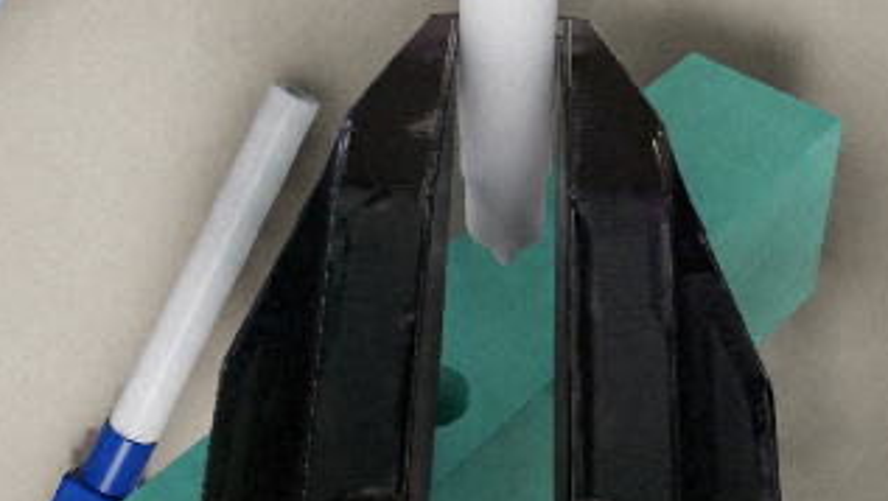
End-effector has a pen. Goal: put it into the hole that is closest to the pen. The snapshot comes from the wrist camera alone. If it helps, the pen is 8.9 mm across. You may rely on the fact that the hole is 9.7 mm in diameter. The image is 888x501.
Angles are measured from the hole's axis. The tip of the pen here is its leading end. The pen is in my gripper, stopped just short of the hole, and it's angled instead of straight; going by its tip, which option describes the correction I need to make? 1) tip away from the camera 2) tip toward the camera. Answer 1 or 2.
2

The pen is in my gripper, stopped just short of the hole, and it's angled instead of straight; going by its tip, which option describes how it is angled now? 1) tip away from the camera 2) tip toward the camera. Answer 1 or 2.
1

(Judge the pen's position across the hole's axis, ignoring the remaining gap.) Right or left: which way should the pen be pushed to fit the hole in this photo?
It should be pushed to the left.

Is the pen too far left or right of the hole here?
right
